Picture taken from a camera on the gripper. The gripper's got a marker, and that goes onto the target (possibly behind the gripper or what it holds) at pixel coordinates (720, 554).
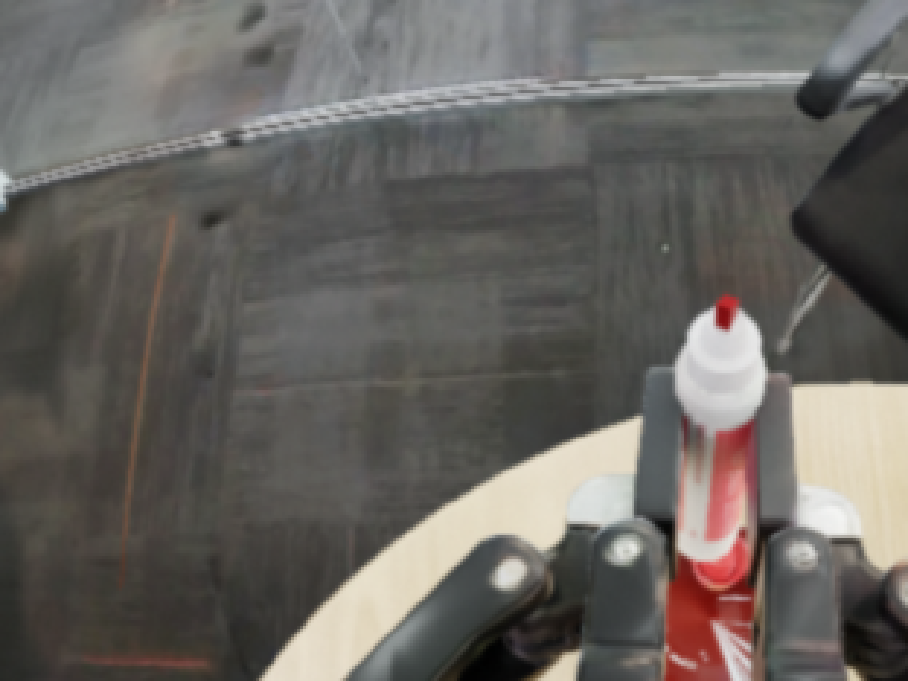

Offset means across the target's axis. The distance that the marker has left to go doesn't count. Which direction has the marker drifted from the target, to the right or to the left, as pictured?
It has drifted to the left.
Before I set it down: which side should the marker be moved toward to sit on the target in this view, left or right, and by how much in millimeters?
Right, 6.2 millimeters
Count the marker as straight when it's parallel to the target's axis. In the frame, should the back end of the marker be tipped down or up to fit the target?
down
